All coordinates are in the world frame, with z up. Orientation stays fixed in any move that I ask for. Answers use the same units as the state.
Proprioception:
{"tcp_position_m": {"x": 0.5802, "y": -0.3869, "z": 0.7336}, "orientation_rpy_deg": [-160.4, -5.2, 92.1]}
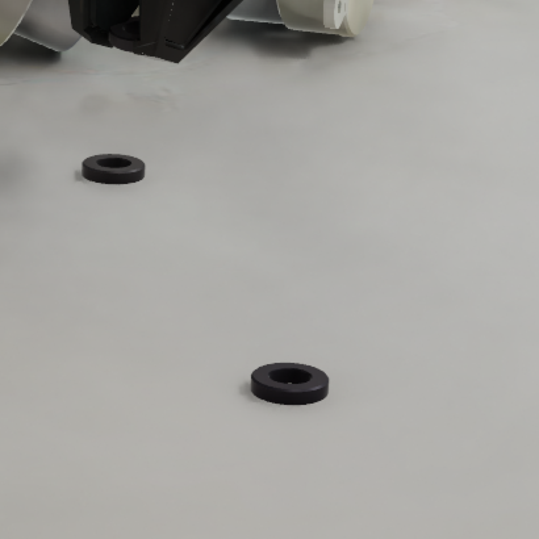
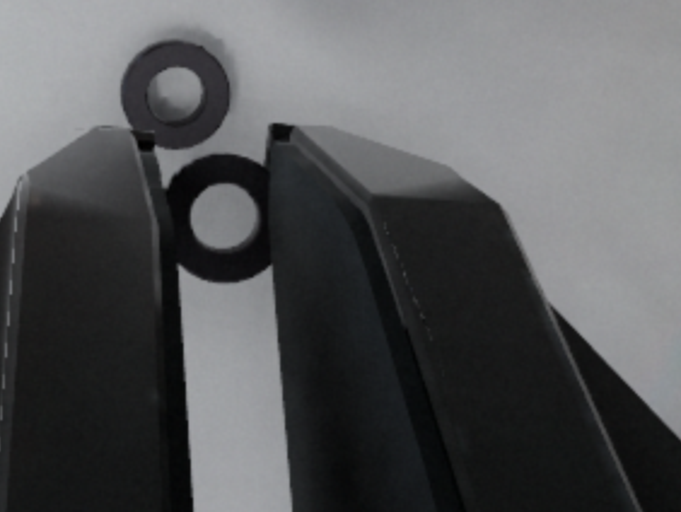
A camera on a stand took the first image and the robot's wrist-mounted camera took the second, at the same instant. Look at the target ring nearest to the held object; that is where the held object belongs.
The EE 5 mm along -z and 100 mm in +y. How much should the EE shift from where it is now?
{"x": 0.0000, "y": 0.1000, "z": -0.0050}
